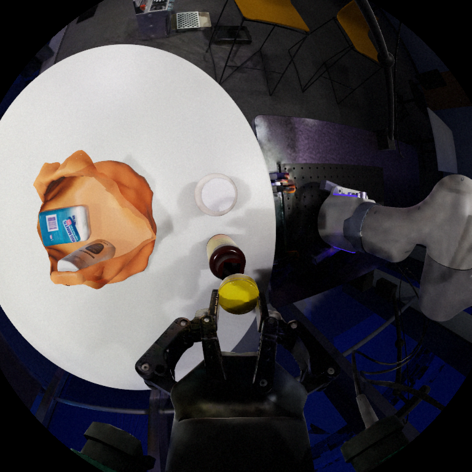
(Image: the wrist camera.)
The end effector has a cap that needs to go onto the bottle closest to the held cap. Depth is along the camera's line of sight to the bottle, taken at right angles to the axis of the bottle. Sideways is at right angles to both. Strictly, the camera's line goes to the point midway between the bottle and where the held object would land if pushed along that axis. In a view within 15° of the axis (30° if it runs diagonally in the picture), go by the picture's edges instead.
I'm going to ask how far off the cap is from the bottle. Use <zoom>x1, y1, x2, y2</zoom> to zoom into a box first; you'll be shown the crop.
<zoom>190, 230, 290, 330</zoom>
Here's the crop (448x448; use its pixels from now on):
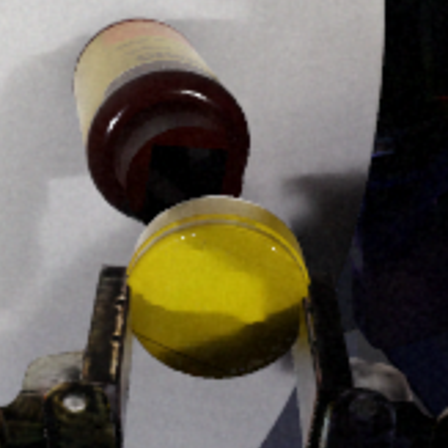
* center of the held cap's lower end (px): (217, 274)
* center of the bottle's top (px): (185, 183)
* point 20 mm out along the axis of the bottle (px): (199, 214)
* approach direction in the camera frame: [-0.21, -0.22, 0.95]
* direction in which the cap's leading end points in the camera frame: [0.03, -0.23, 0.97]
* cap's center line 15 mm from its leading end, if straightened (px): (233, 307)
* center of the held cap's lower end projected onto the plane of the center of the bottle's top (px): (184, 201)
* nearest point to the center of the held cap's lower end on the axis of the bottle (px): (218, 253)
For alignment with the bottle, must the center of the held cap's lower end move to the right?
yes
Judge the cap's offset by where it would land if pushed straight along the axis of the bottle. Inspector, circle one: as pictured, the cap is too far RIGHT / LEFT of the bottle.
Left
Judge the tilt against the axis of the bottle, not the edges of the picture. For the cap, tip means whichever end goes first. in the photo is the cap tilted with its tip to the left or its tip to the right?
right
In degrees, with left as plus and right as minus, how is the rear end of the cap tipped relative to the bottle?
+13°
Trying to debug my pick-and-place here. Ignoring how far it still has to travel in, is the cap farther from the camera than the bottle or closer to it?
Farther
